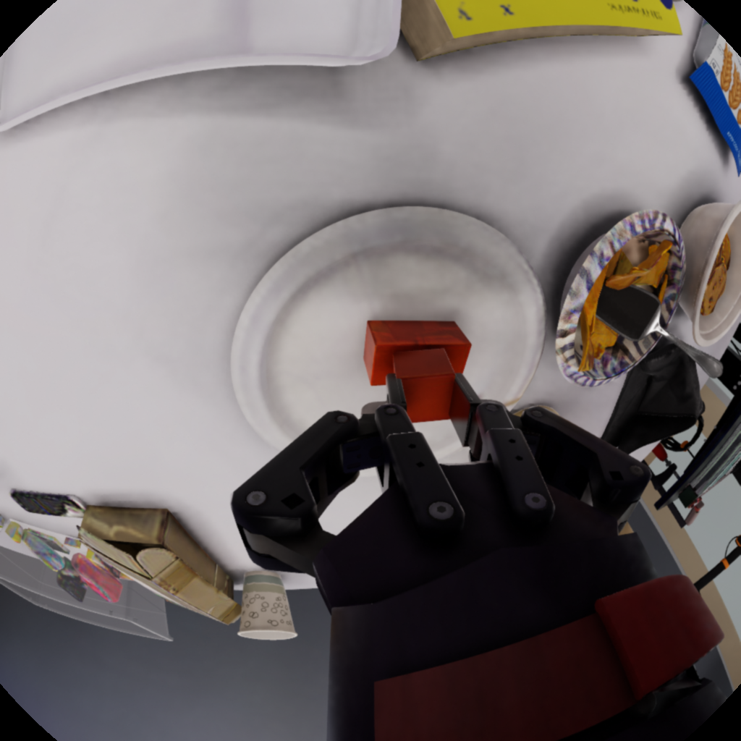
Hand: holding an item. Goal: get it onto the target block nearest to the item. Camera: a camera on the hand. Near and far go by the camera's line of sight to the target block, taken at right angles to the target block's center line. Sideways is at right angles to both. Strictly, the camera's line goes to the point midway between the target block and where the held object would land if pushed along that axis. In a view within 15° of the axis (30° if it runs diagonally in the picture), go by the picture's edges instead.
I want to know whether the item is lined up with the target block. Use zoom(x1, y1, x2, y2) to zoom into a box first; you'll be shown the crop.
zoom(330, 250, 530, 450)
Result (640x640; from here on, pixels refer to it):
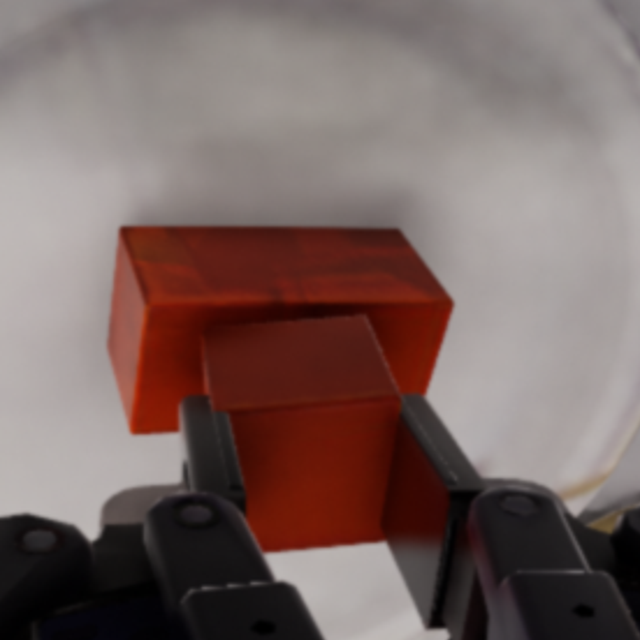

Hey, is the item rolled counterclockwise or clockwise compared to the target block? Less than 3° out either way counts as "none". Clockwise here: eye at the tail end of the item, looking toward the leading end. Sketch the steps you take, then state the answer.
Across its leading end, its midline runs from (205, 397) to (365, 383)
Matched to the target block, that would run from (205, 385) to (363, 395)
So it's rolled about 10° counterclockwise
Answer: counterclockwise

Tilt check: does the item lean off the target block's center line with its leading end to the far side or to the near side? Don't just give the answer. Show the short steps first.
If it were straight, the item would be seen about 43° from end-on
It's seen about 32° from end-on
Its tail end leans 43 - 32 = 11° to the near side, so its leading end points to the far side
Answer: far side

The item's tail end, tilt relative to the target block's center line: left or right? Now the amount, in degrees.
6° left

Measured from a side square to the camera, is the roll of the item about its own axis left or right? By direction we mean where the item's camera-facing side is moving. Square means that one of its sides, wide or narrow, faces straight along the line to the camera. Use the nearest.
right

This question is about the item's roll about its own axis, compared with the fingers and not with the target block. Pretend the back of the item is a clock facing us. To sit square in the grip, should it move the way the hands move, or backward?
It should move the way the hands move, 6°.

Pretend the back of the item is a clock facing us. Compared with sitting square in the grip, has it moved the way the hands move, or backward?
It has moved backward, 6°.
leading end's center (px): (285, 390)
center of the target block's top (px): (294, 369)
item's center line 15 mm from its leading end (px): (297, 436)
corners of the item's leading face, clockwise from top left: (200, 326), (366, 313), (363, 448), (209, 462)
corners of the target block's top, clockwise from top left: (145, 304), (457, 301), (418, 423), (129, 437)
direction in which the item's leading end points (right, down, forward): [-0.01, -0.51, 0.86]
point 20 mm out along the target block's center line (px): (329, 439)
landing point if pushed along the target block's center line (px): (278, 374)
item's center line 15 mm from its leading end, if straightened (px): (311, 445)
